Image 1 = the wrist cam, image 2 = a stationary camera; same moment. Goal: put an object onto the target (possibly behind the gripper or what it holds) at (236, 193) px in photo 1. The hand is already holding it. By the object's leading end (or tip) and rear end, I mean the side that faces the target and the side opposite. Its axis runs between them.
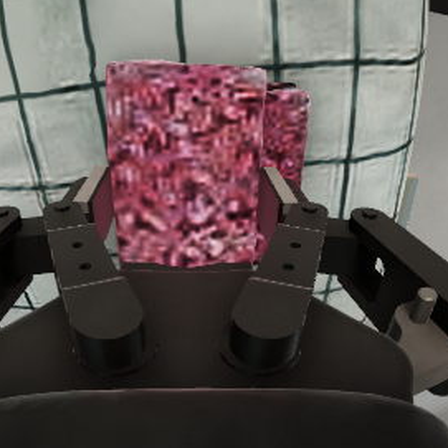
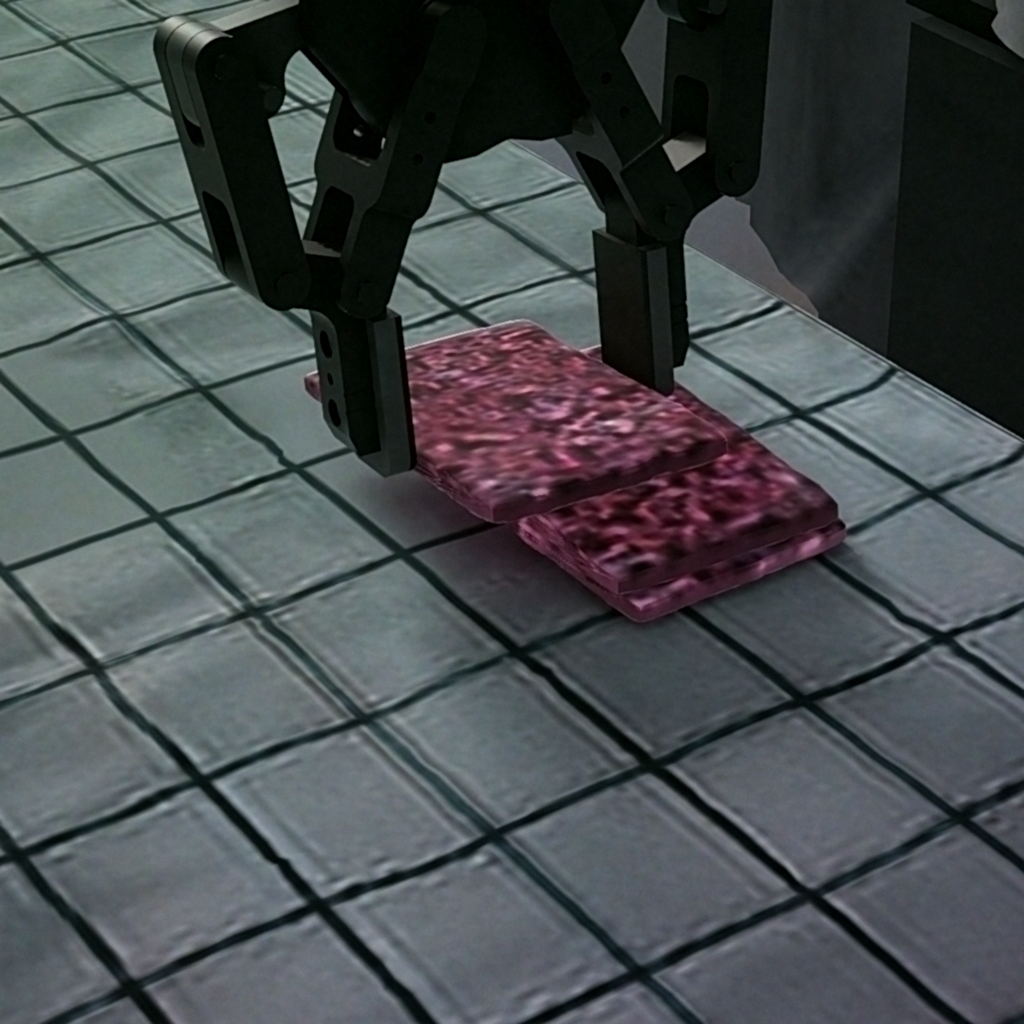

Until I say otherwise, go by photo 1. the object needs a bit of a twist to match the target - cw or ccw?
ccw

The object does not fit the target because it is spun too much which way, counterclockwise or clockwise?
clockwise

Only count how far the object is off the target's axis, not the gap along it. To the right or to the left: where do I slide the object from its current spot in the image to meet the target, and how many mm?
To the right, 21 mm

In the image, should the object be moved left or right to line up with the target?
Right

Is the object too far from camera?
No

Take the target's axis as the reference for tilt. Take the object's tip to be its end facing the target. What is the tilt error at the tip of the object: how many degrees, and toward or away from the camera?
8.0° away from the camera
